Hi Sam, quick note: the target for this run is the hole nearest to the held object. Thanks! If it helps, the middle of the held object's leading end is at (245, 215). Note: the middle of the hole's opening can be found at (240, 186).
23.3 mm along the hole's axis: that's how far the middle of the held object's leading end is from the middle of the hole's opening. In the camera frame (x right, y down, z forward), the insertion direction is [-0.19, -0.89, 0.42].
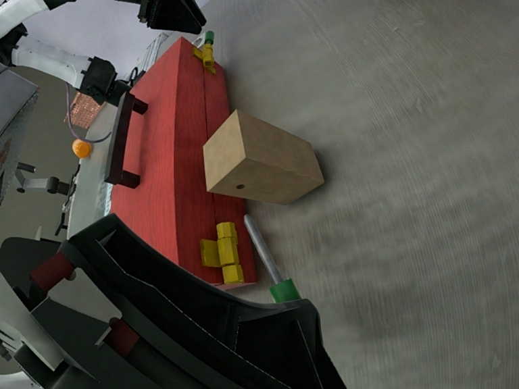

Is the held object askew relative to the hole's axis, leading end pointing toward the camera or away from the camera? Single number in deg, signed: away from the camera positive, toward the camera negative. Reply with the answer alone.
1
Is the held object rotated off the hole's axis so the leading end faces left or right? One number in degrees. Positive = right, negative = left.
-14
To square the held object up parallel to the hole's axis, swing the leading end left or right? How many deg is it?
right, 14°
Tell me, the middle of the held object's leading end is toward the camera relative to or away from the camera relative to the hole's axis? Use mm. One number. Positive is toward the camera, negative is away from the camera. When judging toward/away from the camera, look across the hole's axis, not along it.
4.4
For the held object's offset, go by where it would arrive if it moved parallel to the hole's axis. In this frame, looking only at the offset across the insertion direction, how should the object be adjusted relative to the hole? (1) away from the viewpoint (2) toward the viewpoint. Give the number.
1
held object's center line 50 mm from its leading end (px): (281, 286)
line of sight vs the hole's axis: 62°
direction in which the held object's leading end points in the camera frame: [-0.42, -0.81, 0.41]
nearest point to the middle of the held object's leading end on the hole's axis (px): (246, 217)
